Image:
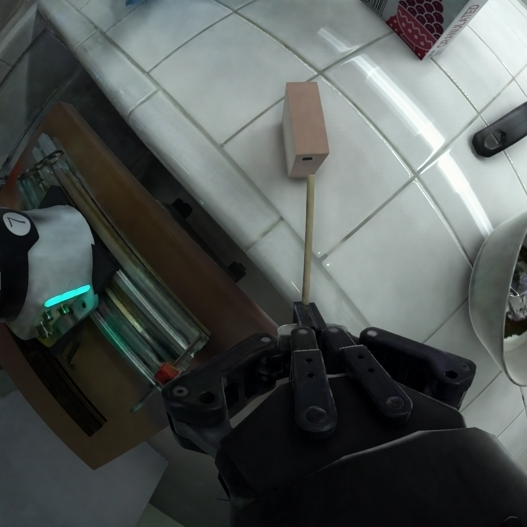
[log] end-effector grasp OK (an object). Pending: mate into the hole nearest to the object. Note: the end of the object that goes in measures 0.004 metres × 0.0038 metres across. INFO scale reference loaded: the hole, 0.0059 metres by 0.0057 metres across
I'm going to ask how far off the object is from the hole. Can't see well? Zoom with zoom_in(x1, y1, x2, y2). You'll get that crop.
zoom_in(260, 140, 360, 240)
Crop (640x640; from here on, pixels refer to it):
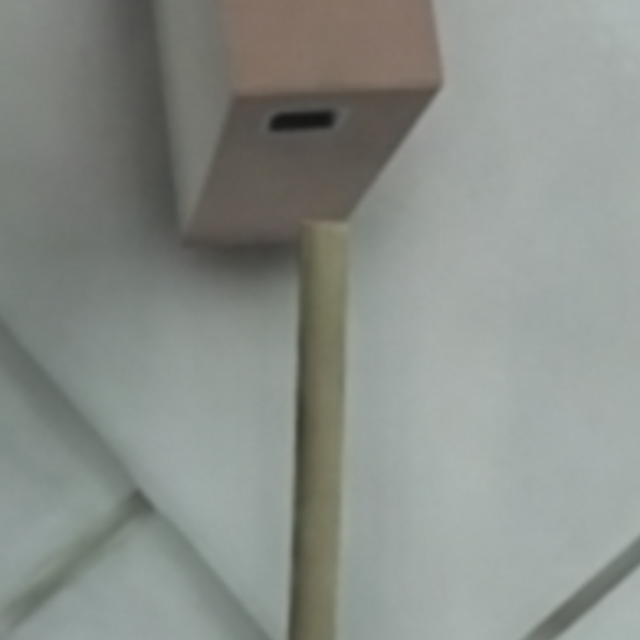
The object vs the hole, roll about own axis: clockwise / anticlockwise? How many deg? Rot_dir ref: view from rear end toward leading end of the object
Hard to tell from this view: probably between 16 deg clockwise and 17 deg anticlockwise. A closer look or another angle would help.
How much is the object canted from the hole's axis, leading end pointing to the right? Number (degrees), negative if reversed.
+8
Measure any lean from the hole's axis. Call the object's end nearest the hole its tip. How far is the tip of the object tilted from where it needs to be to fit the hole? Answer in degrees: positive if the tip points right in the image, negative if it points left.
+8°
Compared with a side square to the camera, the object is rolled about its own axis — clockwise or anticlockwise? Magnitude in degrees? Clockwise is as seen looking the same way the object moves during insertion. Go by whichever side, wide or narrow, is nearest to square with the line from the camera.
Hard to tell from this view: probably between 30 deg clockwise and 2 deg anticlockwise. A closer look or another angle would help.
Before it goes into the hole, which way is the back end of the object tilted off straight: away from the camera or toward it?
The back end is tilted 15° away from the camera.
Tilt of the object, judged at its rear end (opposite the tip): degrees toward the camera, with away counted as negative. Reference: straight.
-15°
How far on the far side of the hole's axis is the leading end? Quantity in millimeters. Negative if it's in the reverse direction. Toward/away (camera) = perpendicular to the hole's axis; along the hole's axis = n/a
+0.3
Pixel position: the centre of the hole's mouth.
[303, 120]
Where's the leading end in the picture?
[324, 223]
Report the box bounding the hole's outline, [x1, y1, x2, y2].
[265, 109, 343, 132]
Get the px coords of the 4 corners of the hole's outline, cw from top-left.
[273, 112], [343, 109], [332, 128], [265, 132]
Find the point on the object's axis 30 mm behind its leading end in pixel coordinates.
[314, 568]
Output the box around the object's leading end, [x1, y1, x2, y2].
[299, 222, 349, 224]
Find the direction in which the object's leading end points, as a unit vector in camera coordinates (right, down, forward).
[-0.01, -0.94, -0.35]
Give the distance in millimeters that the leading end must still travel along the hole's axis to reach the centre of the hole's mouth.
9.2 mm
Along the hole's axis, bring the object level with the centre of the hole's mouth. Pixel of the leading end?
[311, 120]
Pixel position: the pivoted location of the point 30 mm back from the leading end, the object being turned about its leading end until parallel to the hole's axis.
[361, 576]
